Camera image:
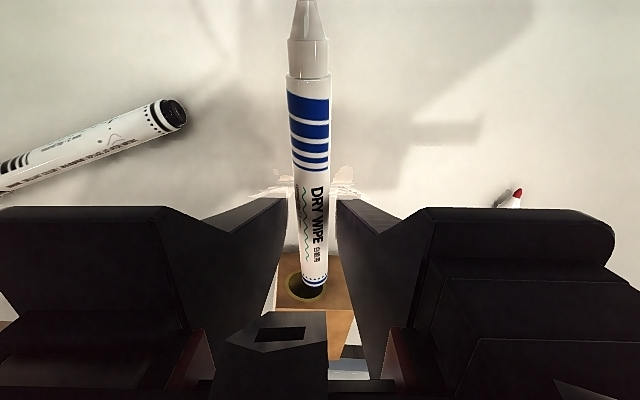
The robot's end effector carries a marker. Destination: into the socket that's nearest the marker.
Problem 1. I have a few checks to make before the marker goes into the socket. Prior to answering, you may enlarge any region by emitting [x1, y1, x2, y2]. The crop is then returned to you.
[240, 170, 380, 310]
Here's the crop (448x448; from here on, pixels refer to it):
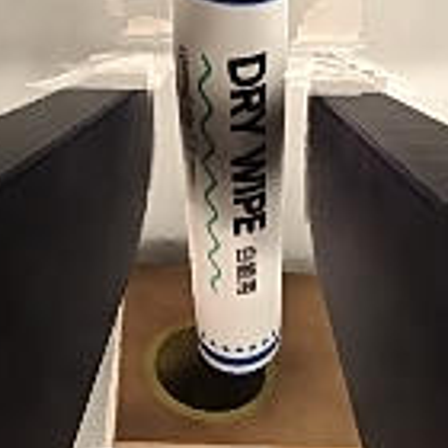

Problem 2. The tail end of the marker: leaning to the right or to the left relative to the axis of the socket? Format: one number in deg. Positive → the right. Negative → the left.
-8

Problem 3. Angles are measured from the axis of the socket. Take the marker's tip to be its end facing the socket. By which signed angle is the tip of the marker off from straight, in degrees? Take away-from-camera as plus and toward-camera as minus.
+14°

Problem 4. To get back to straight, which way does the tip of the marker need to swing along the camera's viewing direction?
Toward the camera
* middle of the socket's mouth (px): [210, 366]
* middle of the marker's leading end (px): [239, 350]
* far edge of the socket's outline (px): [219, 327]
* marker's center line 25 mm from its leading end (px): [236, 265]
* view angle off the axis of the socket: 45 degrees
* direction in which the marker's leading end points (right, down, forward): [0.00, 0.78, 0.63]
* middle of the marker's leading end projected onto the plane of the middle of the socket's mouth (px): [235, 367]
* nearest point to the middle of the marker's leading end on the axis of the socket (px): [214, 348]
